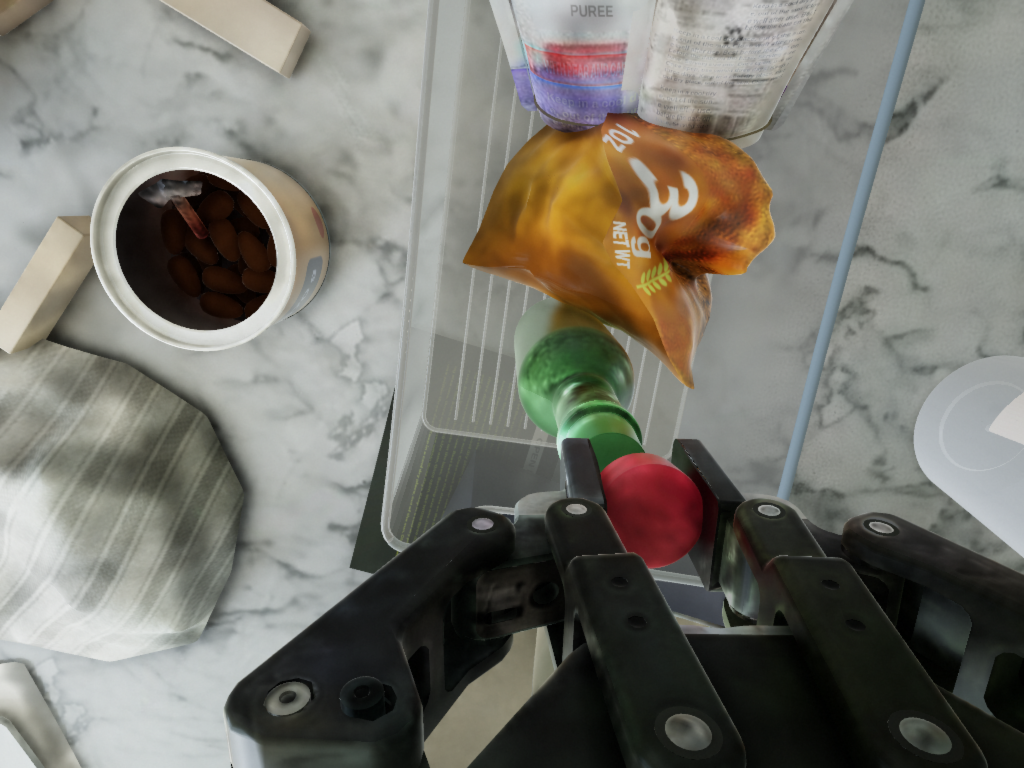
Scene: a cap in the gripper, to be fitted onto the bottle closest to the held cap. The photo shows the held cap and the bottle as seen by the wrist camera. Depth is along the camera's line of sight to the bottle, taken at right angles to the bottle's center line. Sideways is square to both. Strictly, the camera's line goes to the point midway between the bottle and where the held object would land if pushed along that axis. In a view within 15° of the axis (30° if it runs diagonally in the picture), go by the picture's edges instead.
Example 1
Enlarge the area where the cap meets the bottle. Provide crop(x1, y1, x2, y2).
crop(550, 380, 730, 560)
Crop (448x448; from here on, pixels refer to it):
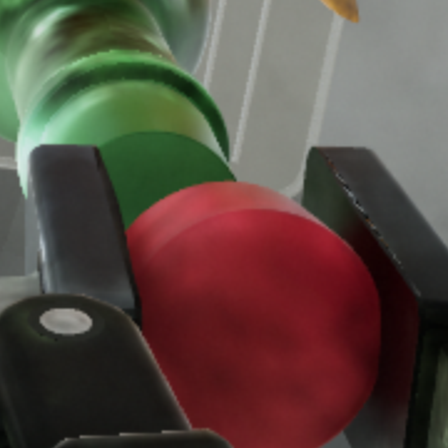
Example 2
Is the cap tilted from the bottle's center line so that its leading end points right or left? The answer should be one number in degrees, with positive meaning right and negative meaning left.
-4.9
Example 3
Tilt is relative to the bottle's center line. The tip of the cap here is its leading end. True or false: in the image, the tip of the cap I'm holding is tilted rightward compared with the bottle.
False
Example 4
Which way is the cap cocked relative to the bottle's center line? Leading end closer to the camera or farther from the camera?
Farther
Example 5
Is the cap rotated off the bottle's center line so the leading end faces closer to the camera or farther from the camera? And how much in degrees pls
8.7 degrees farther
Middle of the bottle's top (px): (149, 220)
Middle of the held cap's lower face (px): (221, 301)
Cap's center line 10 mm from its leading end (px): (246, 331)
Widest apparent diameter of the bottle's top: 192 px
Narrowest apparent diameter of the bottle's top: 175 px
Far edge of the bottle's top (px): (184, 301)
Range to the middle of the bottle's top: 18.1 cm
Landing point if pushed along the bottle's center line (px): (180, 212)
